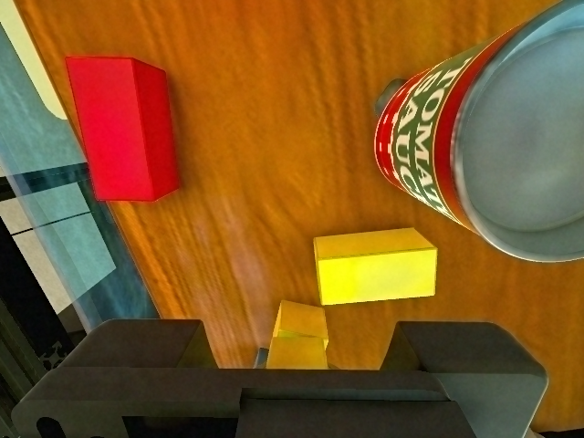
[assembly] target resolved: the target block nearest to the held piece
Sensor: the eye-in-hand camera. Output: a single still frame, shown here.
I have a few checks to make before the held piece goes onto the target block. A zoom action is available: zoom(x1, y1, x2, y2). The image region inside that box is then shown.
zoom(220, 310, 340, 430)
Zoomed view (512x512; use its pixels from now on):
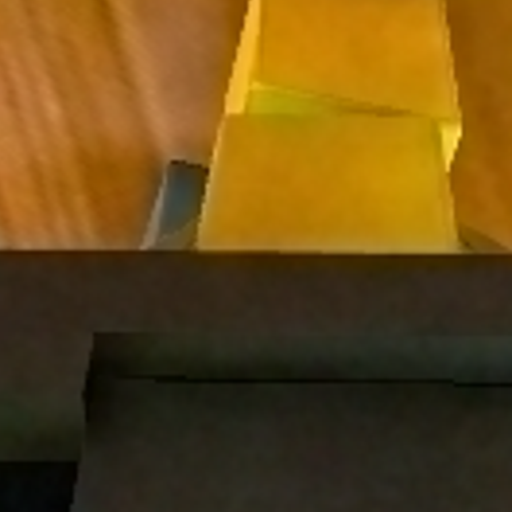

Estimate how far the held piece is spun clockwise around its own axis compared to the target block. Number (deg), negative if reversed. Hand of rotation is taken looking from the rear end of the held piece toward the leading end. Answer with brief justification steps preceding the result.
Across its leading end, its midline runs from [222, 219] to [440, 220]
Matched to the target block, that would run from [224, 195] to [437, 244]
So it's rolled about 14° counterclockwise
Answer: -14

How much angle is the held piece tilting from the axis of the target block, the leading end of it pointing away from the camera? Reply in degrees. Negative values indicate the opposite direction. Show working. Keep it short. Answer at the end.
Leading end at [331, 220]
10 mm back along its center line: [331, 271]
If it were straight, that would be at [331, 286]
The difference has a component of 13.4 px closer to the camera
At about 6.17 px/mm, that's 13.4 / 6.17 = 2.2 mm
Its rear end leans asin(2.2 / 10) = 13° that way, so its leading end points farther from the camera
Answer: +13

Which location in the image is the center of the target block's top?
[332, 190]

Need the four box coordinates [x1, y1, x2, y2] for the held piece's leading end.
[219, 110, 440, 327]

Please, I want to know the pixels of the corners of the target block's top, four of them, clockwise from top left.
[249, 83], [466, 126], [411, 290], [206, 251]

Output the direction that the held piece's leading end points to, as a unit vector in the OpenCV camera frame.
[0.02, -0.11, 0.99]

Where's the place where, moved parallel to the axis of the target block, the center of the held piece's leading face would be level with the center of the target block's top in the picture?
[331, 189]
